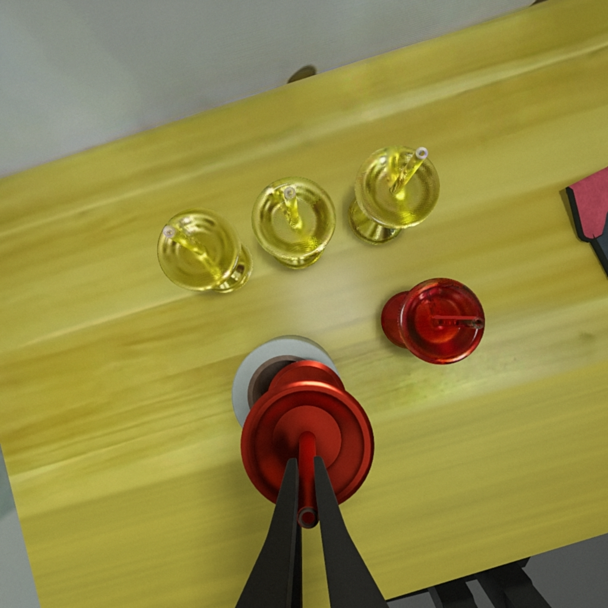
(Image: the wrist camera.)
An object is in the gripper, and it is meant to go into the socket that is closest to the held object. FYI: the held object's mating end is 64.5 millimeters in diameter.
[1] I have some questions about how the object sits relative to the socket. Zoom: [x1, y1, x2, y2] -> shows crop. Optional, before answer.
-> [220, 290, 490, 560]
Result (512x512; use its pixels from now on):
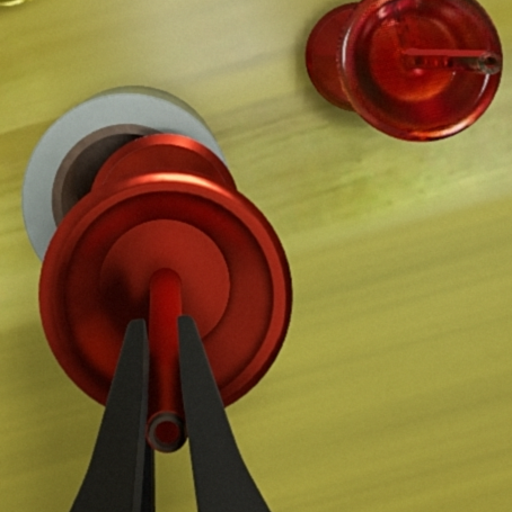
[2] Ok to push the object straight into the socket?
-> No. Shift the object 17.5 mm left and 9.1 mm to the far side. Then push it straight in.
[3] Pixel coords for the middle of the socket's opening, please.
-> [127, 199]
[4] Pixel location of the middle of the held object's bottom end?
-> [164, 208]
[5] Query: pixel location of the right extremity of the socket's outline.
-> [192, 209]
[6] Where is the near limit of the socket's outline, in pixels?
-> [136, 134]
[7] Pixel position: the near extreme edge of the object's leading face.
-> [175, 134]
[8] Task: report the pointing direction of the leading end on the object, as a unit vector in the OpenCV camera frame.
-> [0.01, 0.01, 1.00]
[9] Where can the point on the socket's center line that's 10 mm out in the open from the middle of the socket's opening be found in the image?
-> [125, 206]
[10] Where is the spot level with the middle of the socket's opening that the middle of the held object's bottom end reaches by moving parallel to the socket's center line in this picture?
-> [164, 186]
